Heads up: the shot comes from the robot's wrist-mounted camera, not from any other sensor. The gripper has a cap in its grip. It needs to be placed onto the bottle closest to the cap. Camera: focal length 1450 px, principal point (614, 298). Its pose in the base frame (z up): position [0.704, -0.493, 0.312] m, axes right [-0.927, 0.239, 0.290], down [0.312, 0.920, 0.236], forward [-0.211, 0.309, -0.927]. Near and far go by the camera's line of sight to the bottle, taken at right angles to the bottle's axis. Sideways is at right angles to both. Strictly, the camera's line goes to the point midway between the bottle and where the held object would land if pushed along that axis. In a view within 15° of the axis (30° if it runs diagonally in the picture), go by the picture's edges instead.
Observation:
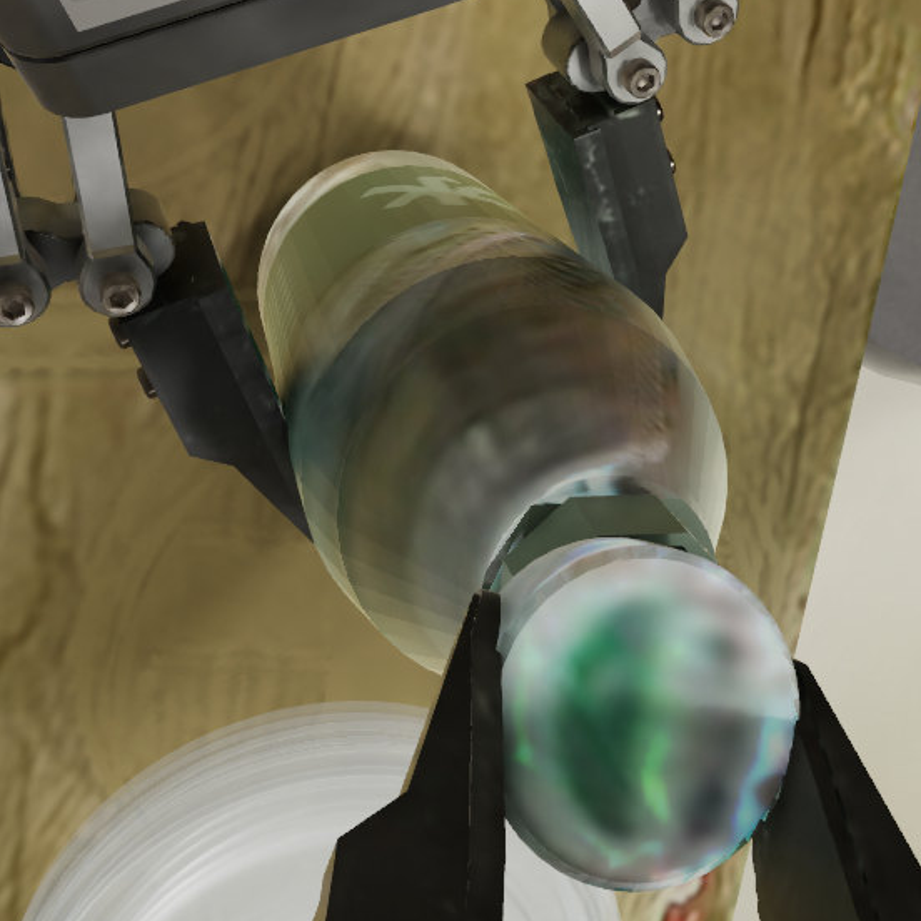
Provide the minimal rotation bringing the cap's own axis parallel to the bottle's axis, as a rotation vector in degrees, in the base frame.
[-18, 2, 0]
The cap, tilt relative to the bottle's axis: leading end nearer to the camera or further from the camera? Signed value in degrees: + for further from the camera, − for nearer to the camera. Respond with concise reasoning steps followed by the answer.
Leading end at (609, 691)
10 mm back along its center line: (635, 711)
If it were straight, that would be at (640, 744)
The difference has a component of 26.9 px nearer to the camera
At about 9.1 px/mm, that's 26.9 / 9.1 = 3.0 mm
Its rear end leans asin(3.0 / 10) = 17° that way, so its leading end points further from the camera
Final answer: 17
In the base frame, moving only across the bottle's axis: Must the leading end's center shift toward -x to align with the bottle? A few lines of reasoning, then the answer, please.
Move to the right ≈ 4.8 mm, along [-0.97, -0.24, 0.00]
Move further from the camera ≈ 0.2 mm, along [-0.24, 0.97, 0.00]
x: 4.8 × -0.97 + 0.2 × -0.24 = -4.7 mm
Final answer: yes
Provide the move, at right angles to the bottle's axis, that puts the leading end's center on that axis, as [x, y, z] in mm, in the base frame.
[-4.7, -0.9, 0.0]
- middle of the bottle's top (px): (634, 641)
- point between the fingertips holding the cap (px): (628, 641)
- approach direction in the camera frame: [-0.29, -0.24, 0.93]
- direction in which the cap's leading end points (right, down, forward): [-0.24, 0.08, 0.97]
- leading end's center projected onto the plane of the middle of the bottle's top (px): (594, 665)
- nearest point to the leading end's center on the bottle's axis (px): (650, 666)
